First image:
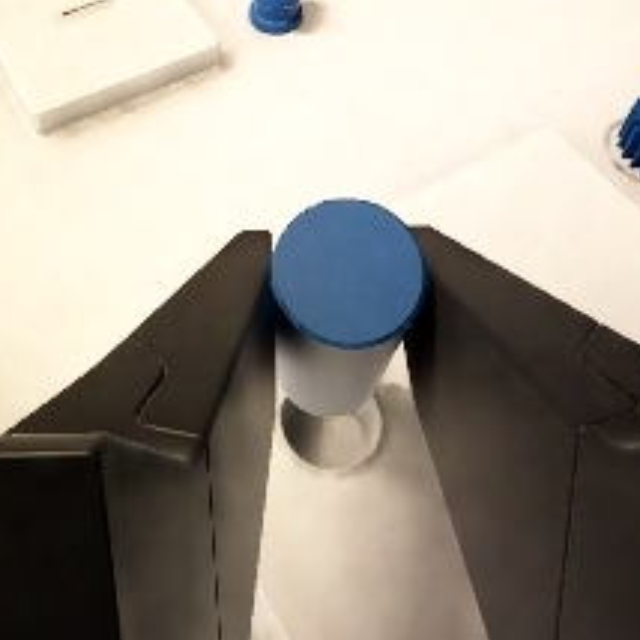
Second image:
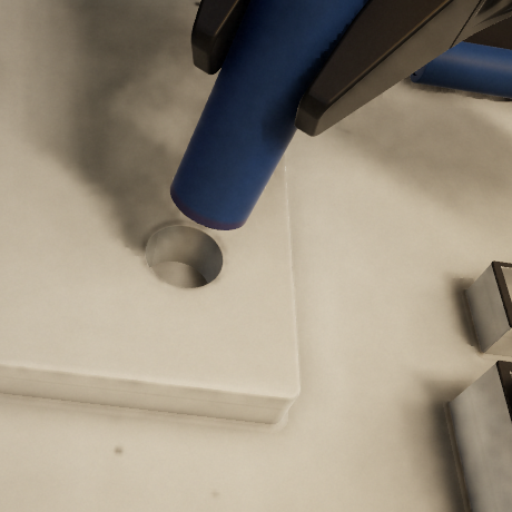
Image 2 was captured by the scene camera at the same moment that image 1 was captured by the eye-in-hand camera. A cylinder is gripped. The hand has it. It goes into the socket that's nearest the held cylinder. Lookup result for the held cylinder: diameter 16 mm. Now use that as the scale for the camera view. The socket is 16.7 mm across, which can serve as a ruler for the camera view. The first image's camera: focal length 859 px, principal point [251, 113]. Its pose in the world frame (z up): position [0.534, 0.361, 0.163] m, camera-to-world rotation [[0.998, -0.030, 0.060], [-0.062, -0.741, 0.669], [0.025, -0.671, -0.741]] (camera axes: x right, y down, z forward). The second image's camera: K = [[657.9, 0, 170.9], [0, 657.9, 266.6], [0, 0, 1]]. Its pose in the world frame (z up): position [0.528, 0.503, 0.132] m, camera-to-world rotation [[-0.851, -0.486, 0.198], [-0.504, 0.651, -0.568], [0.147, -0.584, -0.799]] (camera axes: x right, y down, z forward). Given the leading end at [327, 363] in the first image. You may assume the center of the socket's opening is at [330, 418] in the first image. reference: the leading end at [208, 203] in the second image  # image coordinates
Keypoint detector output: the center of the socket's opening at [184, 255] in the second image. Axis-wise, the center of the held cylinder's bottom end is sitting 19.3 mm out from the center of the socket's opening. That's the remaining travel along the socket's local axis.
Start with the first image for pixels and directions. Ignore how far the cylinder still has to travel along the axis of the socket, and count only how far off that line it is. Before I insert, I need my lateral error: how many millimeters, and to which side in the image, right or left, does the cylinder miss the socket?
2 mm, left
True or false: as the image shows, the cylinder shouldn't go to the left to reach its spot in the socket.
True
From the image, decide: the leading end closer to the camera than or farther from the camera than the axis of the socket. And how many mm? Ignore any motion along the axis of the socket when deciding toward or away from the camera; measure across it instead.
0 mm
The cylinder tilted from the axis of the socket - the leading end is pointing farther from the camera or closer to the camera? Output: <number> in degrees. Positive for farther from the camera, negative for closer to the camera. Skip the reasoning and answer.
+15
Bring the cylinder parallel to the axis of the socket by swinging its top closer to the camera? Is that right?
No
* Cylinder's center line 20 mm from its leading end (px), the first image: [334, 333]
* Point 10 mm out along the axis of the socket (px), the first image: [336, 393]
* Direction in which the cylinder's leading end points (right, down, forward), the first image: [0.03, 0.46, 0.89]
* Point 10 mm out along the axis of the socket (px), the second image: [192, 226]
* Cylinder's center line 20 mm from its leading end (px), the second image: [251, 115]
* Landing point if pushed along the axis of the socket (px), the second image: [191, 262]
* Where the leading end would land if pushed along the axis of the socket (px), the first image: [317, 414]
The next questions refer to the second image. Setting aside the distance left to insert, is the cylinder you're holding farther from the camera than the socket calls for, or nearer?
Nearer
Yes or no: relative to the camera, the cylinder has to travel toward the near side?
No
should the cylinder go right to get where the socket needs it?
no
